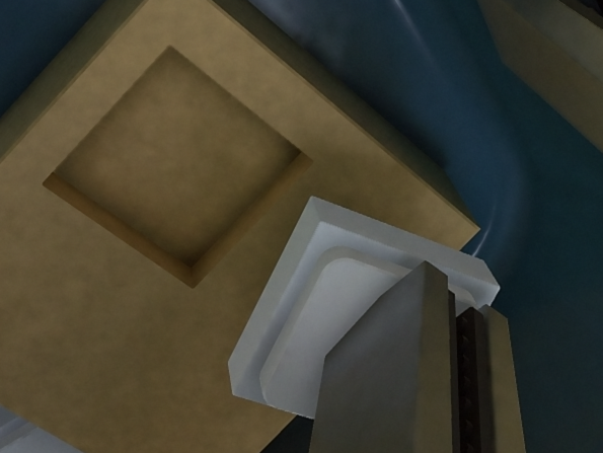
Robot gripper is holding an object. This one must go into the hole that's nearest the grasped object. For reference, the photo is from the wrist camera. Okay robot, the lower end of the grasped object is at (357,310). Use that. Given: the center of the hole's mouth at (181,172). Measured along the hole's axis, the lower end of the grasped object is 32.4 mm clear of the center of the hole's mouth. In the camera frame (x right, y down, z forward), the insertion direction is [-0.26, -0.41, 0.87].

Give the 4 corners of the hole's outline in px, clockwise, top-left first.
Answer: (169,44), (314,161), (193,289), (40,184)
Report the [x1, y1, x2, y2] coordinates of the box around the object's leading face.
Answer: [226, 194, 484, 414]
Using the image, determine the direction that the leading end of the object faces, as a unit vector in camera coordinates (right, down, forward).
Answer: [-0.27, -0.40, 0.87]
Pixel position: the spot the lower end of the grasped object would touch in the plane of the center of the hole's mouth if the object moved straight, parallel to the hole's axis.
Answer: (327,225)
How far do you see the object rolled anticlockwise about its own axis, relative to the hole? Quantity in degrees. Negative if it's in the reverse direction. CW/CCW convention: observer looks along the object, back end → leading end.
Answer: 17
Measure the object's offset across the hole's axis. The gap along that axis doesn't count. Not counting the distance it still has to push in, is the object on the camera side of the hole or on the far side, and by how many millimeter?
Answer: On the far side, 16 mm.
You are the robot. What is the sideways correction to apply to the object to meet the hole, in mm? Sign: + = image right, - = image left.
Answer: -23 mm
